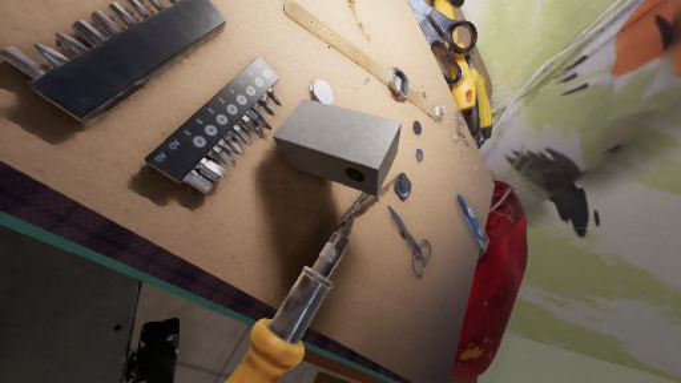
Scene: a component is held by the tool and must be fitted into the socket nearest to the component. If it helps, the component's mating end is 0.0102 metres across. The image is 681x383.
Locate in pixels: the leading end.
[354, 215]

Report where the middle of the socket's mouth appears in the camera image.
[354, 175]

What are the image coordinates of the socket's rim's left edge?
[345, 170]

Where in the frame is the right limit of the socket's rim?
[364, 180]

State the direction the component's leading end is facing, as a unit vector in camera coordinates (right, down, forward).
[0.52, -0.80, 0.30]

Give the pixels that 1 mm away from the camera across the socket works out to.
0.9

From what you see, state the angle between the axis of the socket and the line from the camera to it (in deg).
60.0°

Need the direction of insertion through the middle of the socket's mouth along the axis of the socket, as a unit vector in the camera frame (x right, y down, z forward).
[0.44, -0.79, 0.41]

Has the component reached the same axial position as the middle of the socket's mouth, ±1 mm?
no

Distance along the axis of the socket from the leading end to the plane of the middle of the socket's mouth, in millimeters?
14.8 mm

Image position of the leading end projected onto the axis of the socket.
[343, 196]

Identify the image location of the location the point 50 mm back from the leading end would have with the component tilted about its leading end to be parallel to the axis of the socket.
[312, 299]

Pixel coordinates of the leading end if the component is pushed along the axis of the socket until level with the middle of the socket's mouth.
[364, 195]

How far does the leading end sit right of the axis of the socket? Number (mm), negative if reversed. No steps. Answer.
+10.6

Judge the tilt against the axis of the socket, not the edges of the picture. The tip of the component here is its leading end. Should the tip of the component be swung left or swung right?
It should be swung left.

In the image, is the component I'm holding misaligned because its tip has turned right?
Yes

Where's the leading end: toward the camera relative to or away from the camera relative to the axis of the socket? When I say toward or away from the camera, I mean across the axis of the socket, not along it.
away

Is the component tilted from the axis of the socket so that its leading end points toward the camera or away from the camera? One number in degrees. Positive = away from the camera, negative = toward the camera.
-7.0
